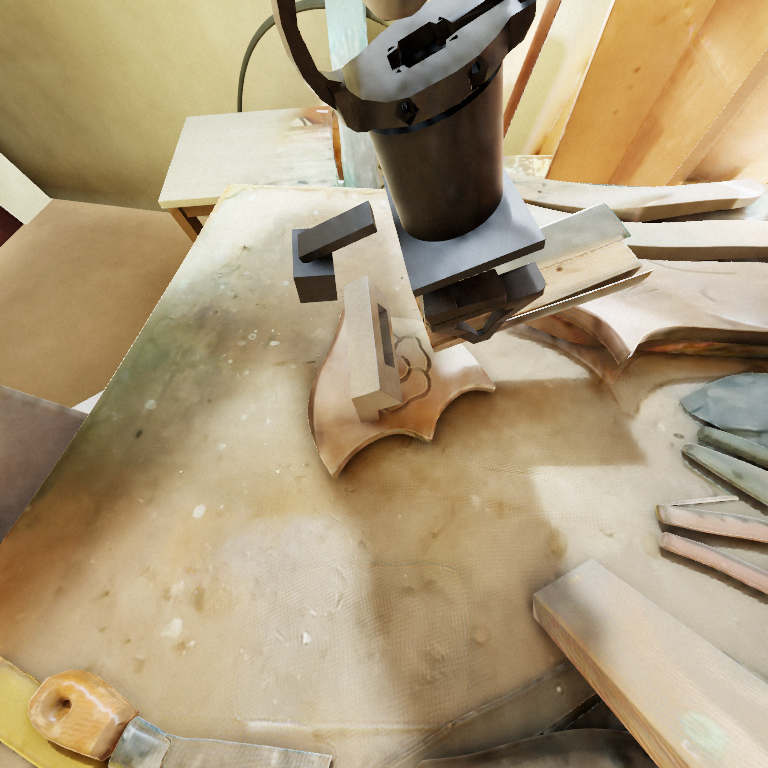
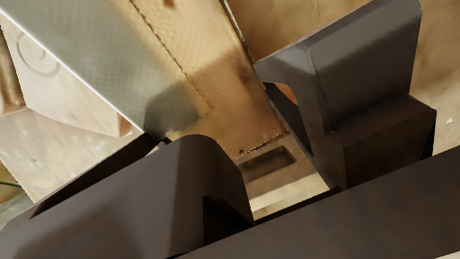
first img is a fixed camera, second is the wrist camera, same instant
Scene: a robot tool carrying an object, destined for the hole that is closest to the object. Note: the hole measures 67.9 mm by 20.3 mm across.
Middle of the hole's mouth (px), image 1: [385, 334]
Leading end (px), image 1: [422, 319]
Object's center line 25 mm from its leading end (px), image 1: [450, 309]
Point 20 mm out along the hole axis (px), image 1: [405, 327]
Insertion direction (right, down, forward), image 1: [-0.87, 0.28, 0.41]
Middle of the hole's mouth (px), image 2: [255, 167]
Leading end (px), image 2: [241, 146]
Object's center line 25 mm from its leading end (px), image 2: [223, 123]
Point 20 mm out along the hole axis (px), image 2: [249, 156]
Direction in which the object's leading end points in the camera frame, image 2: [0.51, 0.65, 0.56]
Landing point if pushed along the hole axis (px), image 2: [255, 167]
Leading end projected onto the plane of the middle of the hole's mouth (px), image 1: [385, 334]
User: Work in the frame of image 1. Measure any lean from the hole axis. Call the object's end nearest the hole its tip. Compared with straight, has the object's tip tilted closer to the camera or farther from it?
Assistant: Closer to the camera.
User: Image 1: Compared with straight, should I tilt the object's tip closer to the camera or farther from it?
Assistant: Farther from the camera.
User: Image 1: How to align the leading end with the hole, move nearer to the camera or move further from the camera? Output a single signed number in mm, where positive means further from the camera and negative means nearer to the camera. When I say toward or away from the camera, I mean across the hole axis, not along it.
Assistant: -0.2
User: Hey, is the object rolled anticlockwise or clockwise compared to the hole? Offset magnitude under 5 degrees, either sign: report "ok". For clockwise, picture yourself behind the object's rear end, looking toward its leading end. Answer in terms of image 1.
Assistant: ok
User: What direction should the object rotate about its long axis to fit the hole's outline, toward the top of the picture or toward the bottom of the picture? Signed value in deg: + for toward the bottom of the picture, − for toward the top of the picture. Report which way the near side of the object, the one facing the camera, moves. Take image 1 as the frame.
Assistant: -1
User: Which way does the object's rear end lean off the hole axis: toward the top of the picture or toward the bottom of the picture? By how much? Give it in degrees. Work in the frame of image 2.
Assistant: Up, 8 degrees
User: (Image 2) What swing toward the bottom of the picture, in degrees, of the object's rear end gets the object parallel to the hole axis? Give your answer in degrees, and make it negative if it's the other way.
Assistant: 8
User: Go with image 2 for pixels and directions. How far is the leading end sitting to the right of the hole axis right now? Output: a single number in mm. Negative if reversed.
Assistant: -0.3
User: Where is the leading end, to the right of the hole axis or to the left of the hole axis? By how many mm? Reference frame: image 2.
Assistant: Left, 0.3 mm
